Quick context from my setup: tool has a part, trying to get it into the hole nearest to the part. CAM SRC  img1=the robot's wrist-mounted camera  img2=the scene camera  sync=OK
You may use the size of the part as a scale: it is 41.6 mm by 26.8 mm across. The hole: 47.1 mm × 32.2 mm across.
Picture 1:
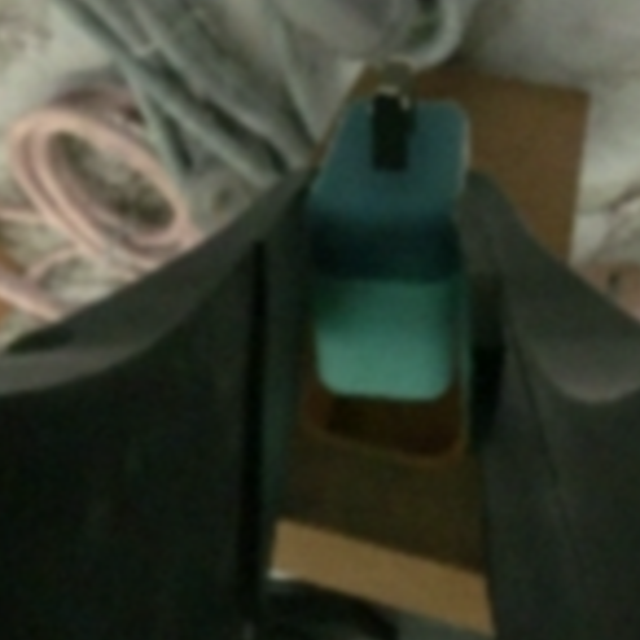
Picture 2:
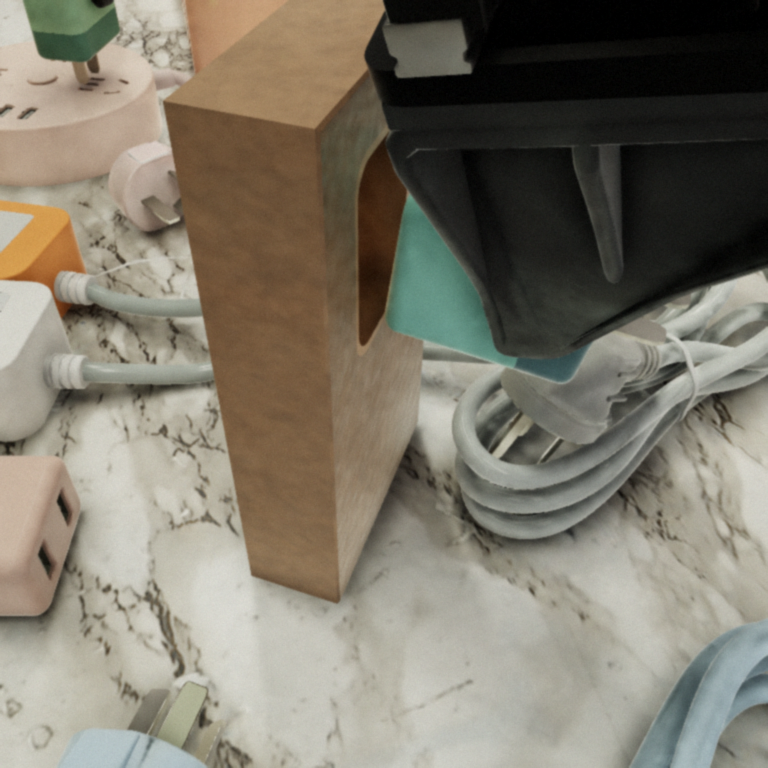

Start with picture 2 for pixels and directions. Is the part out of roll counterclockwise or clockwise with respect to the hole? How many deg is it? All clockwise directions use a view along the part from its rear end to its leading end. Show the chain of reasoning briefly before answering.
Across its leading end, its midline runs from (394, 294) to (419, 165)
Matched to the hole, that would run from (391, 302) to (423, 157)
So it's rolled about 9° counterclockwise
Final answer: 9° counterclockwise

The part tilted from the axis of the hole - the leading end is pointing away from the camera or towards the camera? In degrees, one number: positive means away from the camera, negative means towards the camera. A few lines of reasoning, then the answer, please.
If it were straight, the part would be seen about 76° from end-on
It's seen about 84° from end-on
Its rear end leans 84 - 76 = 8° away from the camera, so its leading end points towards the camera
Final answer: -8

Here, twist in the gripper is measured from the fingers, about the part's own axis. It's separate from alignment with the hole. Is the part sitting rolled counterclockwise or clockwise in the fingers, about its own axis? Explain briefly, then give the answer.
Across its leading end, its midline runs from (394, 294) to (419, 165)
Square in the fingers, that would run from (397, 289) to (416, 170)
So it's rolled about 5° clockwise
Final answer: Clockwise

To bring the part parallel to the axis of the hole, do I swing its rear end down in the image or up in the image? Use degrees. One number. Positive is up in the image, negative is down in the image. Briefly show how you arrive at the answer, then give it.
Leading end at (406, 236)
50 mm back along its center line: (623, 303)
If it were straight, that would be at (633, 283)
The difference has a component of 21.4 px down in the image
At about 4.76 px/mm, that's 21.4 / 4.76 = 4.5 mm
Its rear end leans asin(4.5 / 50) = 5° that way, so its leading end points up in the image
Final answer: 5
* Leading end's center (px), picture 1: (396, 322)
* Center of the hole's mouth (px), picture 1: (406, 340)
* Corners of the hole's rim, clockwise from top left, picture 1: (370, 245), (496, 272), (453, 465), (295, 424)
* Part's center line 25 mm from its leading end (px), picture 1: (395, 234)
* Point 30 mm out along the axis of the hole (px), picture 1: (407, 252)
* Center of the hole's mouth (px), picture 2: (383, 234)
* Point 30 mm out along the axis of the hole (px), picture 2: (516, 262)
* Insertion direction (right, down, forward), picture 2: [-0.94, -0.24, 0.22]
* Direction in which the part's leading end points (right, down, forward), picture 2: [-0.95, -0.31, 0.08]
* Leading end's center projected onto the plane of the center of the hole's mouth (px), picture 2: (387, 232)
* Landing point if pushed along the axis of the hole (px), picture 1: (396, 334)
